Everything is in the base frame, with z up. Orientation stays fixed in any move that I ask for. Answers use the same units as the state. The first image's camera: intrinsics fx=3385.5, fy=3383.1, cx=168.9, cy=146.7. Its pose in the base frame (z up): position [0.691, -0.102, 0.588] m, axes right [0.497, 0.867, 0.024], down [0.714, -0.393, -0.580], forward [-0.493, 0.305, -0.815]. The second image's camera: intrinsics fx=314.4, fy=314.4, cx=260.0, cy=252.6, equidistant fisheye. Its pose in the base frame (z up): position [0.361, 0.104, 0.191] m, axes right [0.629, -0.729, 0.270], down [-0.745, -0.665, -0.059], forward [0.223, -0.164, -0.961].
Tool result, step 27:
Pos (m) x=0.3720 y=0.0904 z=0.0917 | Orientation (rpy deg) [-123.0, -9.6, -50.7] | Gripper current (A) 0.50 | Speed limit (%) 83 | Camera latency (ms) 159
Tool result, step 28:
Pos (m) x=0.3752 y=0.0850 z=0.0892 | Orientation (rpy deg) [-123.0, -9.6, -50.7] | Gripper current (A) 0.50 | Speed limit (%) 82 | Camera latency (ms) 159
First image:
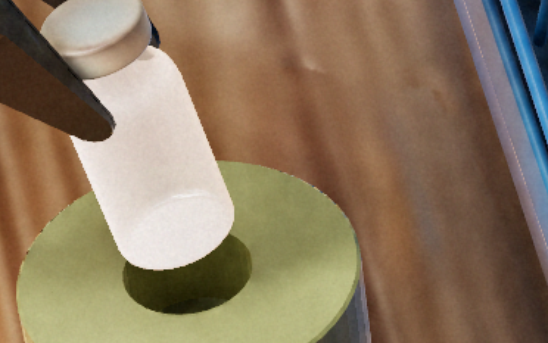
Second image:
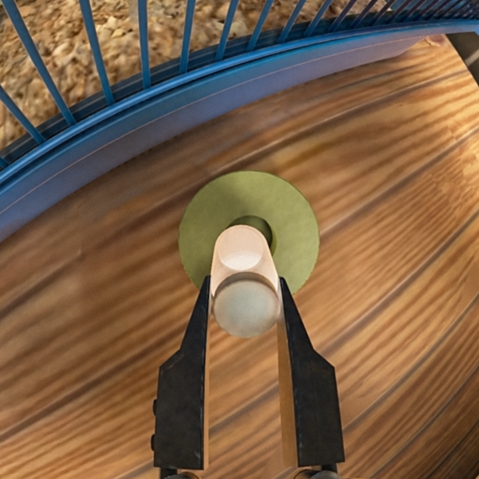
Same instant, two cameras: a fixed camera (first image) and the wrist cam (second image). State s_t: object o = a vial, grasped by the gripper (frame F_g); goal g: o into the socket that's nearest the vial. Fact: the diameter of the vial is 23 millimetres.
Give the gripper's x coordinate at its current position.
0.3752 m
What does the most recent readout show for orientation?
[-123.0, -9.6, -50.7]
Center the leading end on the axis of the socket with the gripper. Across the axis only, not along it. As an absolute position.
x=0.3793 y=0.0837 z=0.0905
